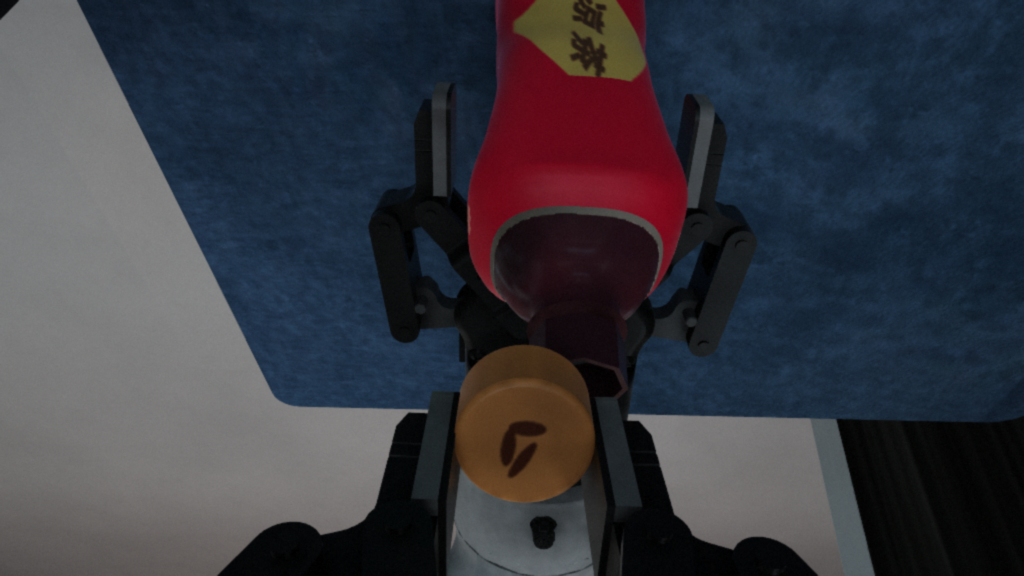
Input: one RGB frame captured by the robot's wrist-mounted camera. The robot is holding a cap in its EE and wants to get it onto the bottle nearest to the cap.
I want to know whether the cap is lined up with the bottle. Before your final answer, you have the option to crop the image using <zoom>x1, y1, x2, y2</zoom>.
<zoom>350, 176, 750, 576</zoom>
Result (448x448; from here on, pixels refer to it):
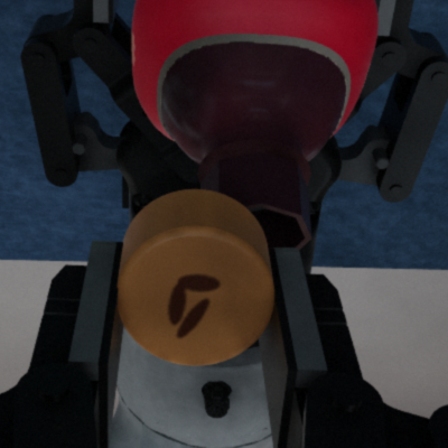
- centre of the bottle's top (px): (255, 235)
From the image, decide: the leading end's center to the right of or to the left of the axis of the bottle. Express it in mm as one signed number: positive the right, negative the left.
-13
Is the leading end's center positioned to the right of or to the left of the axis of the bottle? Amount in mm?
left, 13 mm
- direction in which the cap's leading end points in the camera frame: [0.01, -0.32, 0.95]
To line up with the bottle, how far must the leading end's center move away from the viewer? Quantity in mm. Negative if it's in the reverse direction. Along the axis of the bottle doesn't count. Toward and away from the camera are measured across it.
9
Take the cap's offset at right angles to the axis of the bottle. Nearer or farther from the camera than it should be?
nearer
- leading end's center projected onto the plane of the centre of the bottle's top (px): (196, 212)
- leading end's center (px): (194, 255)
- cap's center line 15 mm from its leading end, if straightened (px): (192, 321)
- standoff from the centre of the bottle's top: 11 mm
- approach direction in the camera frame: [0.04, -0.76, 0.65]
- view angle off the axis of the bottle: 57.2°
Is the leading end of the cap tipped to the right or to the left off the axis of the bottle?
left
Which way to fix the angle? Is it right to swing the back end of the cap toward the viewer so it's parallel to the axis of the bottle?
no
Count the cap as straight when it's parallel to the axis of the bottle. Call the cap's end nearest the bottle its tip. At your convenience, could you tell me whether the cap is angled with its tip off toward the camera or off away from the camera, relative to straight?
Away
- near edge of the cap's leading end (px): (191, 188)
